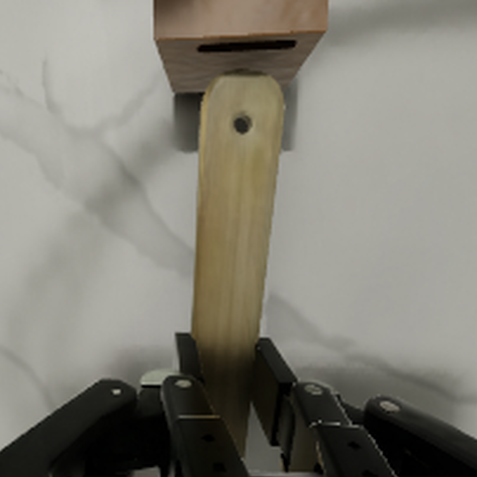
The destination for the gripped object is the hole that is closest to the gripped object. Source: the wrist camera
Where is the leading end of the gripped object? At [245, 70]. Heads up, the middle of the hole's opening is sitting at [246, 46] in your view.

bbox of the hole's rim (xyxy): [197, 40, 296, 52]
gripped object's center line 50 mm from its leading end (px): [232, 219]
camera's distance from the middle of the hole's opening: 15.5 cm
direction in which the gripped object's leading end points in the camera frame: [0.06, -0.99, -0.16]
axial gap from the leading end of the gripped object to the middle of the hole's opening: 4 mm
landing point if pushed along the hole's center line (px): [245, 58]
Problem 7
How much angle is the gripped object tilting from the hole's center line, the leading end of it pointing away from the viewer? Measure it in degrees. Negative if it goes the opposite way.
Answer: 0
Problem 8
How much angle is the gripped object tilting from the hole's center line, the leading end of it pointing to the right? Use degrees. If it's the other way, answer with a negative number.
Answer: 4
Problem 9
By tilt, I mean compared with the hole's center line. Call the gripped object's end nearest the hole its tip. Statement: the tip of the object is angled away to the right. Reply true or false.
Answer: true
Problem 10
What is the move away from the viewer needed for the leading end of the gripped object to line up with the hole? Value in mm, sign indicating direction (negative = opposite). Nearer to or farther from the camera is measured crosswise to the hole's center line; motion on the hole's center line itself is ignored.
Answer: -12
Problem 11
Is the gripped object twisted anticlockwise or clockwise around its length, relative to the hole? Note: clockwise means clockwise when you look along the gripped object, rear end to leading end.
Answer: clockwise
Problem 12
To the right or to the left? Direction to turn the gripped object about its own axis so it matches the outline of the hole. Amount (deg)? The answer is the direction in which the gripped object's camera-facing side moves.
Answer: left, 8°
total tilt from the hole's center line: 4°
